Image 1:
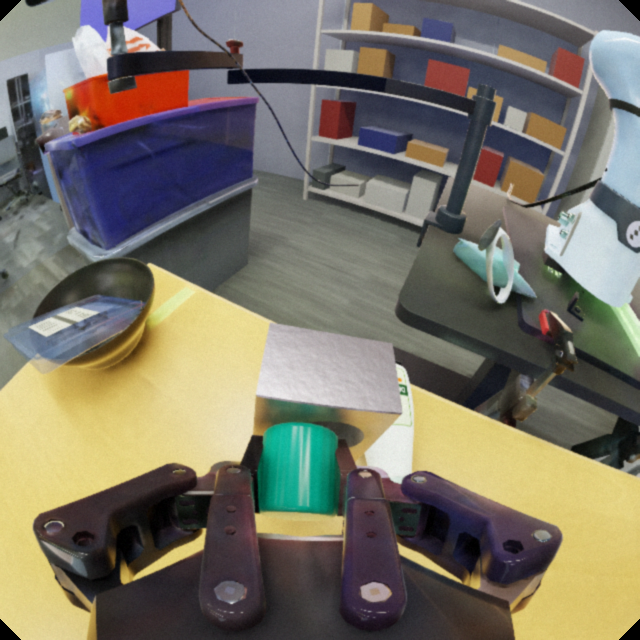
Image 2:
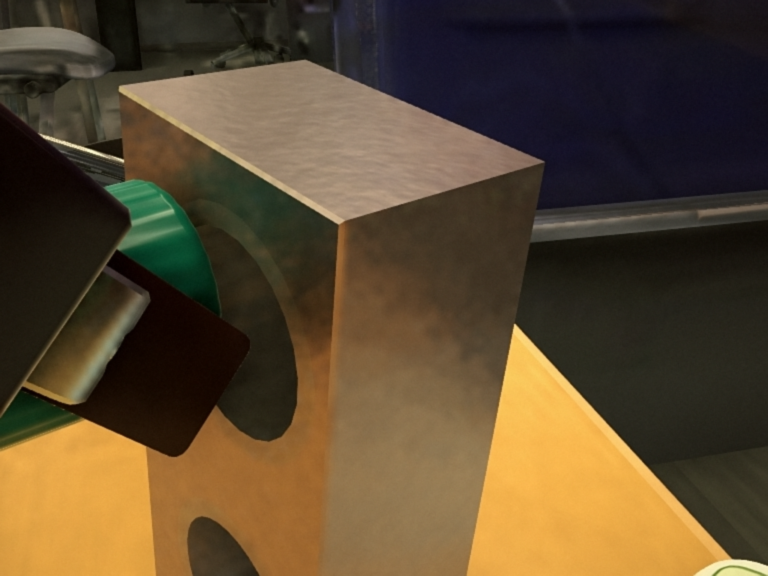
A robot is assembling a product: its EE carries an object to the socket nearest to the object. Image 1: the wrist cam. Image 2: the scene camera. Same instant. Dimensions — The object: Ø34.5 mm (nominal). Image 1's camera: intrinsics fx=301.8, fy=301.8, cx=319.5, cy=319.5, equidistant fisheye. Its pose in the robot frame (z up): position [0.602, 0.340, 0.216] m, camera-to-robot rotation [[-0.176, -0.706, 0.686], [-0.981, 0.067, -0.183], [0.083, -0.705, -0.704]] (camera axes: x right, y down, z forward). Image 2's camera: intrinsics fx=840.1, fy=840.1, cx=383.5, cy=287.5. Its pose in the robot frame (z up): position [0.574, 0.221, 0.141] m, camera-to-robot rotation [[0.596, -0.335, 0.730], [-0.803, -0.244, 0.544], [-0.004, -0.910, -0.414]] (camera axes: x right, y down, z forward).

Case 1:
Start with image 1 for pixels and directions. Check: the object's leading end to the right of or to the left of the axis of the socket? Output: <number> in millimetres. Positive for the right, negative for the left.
-12.3
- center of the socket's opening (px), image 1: (326, 437)
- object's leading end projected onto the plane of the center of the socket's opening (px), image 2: (188, 273)
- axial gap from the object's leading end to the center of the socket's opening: 3.3 mm
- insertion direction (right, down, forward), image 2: [0.75, -0.28, 0.60]
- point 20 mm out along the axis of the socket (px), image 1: (325, 475)
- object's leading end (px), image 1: (300, 436)
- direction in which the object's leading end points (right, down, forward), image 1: [0.02, -0.71, 0.70]
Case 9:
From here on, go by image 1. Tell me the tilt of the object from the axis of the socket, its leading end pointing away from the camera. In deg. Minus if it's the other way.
0
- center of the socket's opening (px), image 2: (230, 335)
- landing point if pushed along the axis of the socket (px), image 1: (301, 430)
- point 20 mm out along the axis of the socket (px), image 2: (116, 376)
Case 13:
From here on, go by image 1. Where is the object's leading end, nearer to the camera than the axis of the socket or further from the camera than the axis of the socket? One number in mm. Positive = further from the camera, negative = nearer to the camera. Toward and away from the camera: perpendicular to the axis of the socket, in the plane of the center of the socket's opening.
-7.7
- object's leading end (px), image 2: (170, 278)
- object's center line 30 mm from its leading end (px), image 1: (297, 498)
